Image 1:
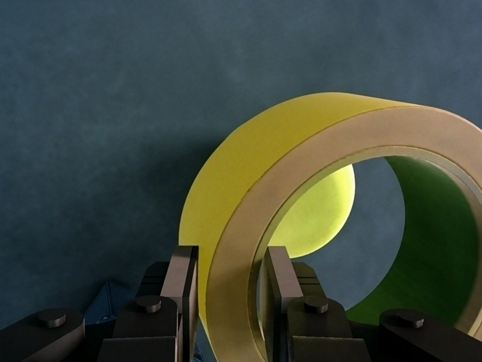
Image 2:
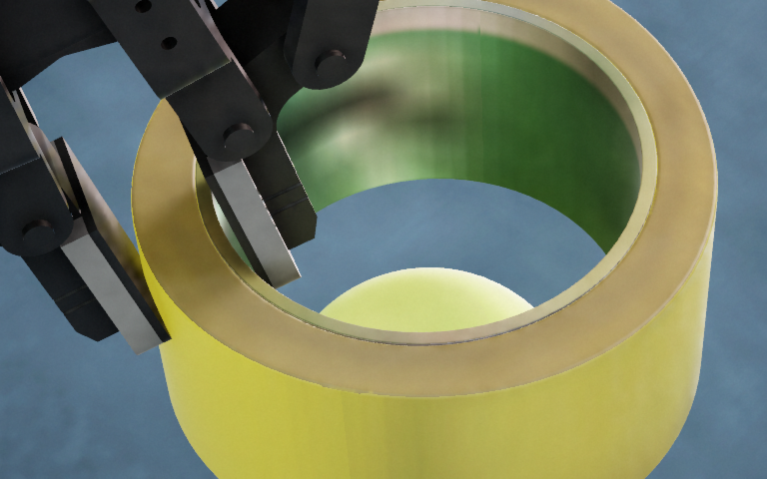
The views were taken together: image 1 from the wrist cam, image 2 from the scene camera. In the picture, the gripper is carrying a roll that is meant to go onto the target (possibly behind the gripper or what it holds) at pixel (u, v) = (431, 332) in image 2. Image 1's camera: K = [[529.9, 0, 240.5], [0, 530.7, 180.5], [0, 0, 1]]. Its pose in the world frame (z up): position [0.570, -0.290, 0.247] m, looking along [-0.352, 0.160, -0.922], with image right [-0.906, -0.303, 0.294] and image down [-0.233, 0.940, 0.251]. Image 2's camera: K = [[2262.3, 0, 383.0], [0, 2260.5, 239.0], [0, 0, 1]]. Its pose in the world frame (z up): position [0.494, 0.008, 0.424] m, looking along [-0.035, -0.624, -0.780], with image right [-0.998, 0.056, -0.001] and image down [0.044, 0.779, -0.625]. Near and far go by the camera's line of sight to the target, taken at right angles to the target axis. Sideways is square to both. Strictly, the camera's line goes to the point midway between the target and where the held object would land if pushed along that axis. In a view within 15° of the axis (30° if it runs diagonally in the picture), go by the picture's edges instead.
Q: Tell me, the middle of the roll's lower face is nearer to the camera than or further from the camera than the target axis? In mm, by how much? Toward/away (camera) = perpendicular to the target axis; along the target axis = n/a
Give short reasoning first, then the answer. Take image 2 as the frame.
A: Image 2: leading end at [433, 326], target at [431, 332]
Image 1: leading end at [315, 229], target at [310, 207]
Let g be the gap along the axis, d the offset away from image 2's camera, and s the offset to the right in image 2
s ≈ 0.3 mm
In image 2 it looks 1.1 mm out along the axis: 0.59 g + 0.81 d = 1.1
In image 1 it looks 5.7 mm across the axis (down is positive): -0.97 d - 0.24 s = 5.7
Solving: g = 10.0 mm, d = -6.0 mm
Answer: 6.0 mm nearer
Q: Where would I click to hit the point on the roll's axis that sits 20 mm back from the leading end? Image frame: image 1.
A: [338, 247]
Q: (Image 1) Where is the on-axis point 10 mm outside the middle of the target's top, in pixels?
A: [321, 214]
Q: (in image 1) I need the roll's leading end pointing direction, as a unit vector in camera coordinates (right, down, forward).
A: [-0.25, -0.23, 0.94]
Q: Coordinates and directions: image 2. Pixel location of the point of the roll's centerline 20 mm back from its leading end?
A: [430, 261]
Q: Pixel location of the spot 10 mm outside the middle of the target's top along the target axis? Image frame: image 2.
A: [432, 301]
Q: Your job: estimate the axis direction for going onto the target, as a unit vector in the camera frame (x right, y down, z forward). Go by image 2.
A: [0.00, 0.63, 0.78]
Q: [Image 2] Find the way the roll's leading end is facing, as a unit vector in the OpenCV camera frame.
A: [0.05, 0.63, 0.77]
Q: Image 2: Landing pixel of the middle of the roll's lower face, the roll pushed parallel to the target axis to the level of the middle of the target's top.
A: [432, 357]
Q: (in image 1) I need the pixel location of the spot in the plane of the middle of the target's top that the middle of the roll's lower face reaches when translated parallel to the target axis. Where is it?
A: [305, 220]
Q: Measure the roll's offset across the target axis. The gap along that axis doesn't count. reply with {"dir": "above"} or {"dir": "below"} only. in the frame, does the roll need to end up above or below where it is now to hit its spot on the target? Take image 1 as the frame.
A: {"dir": "above"}
